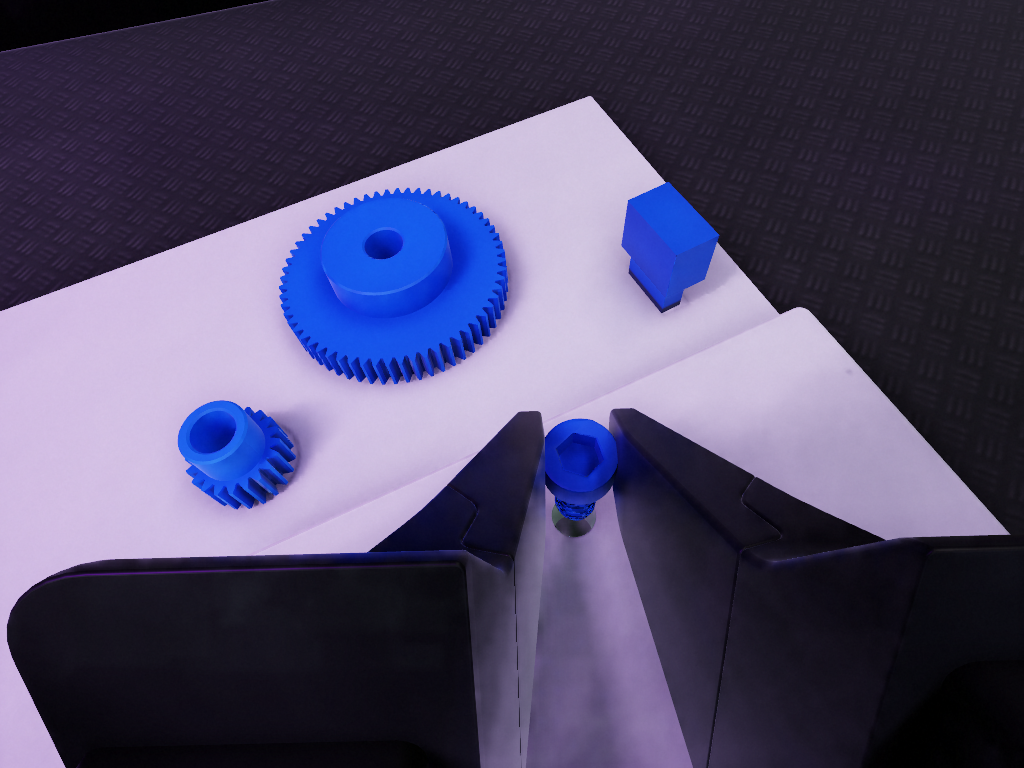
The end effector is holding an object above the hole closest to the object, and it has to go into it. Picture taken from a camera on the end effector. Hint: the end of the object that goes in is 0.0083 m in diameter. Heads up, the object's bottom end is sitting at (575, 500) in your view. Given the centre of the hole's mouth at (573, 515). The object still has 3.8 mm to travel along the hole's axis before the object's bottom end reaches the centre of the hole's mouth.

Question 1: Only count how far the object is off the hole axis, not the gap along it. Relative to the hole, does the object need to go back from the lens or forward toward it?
Forward toward the lens, 2 mm.
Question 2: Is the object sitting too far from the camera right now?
Yes
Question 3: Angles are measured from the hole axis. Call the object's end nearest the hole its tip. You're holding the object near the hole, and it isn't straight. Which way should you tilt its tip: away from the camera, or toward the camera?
toward
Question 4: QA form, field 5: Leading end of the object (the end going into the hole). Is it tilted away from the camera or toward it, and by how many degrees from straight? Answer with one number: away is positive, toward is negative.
4°
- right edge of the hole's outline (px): (595, 516)
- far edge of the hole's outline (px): (575, 494)
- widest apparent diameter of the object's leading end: 41 px
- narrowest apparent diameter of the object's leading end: 39 px
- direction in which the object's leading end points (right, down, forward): [0.07, 0.43, 0.90]
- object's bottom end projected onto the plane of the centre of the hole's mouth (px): (574, 506)
